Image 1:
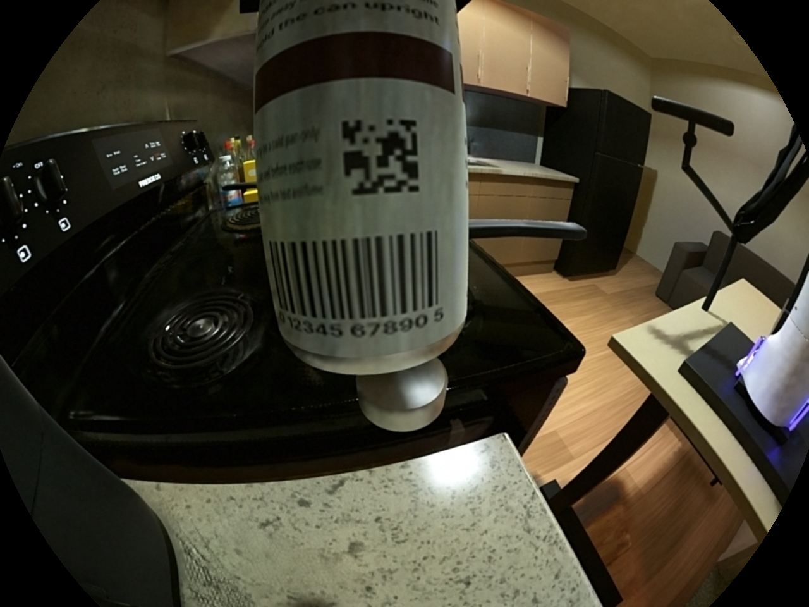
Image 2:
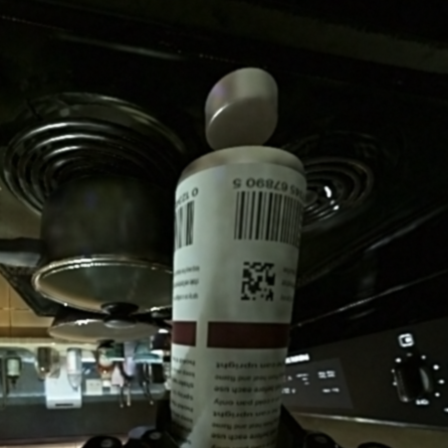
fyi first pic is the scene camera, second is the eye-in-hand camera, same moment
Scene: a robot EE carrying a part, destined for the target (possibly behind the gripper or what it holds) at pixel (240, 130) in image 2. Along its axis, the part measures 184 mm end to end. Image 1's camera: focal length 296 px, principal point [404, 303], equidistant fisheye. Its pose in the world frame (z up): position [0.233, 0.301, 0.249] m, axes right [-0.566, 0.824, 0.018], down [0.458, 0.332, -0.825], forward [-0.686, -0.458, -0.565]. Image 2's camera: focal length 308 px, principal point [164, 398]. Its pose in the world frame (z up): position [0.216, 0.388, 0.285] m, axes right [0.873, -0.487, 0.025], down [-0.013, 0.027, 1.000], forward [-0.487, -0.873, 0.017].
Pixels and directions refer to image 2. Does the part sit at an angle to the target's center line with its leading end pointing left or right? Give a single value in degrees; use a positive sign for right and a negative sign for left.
6
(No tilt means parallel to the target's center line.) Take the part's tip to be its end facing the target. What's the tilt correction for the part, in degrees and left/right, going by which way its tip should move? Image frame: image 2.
6° left
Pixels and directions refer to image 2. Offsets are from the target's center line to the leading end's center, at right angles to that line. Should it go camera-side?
Yes.
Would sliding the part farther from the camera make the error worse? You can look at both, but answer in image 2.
Yes
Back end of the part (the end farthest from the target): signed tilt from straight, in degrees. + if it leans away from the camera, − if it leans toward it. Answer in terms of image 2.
12°
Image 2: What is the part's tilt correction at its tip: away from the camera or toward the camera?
The tip needs 12° away from the camera.
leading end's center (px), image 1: [373, 326]
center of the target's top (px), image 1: [402, 374]
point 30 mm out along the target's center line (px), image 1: [403, 280]
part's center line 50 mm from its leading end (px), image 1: [360, 146]
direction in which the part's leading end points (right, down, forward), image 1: [0.04, 0.93, 0.37]
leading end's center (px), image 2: [239, 177]
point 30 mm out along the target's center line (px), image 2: [242, 211]
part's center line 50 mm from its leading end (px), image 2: [230, 302]
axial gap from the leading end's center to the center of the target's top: 8.0 mm
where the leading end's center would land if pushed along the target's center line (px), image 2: [239, 158]
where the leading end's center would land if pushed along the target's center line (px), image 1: [374, 347]
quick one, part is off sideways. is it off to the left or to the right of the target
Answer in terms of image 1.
to the left
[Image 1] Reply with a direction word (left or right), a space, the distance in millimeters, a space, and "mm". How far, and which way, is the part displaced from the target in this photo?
left 7.8 mm
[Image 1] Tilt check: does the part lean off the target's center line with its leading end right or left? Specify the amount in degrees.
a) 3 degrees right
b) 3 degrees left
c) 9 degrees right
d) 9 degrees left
a
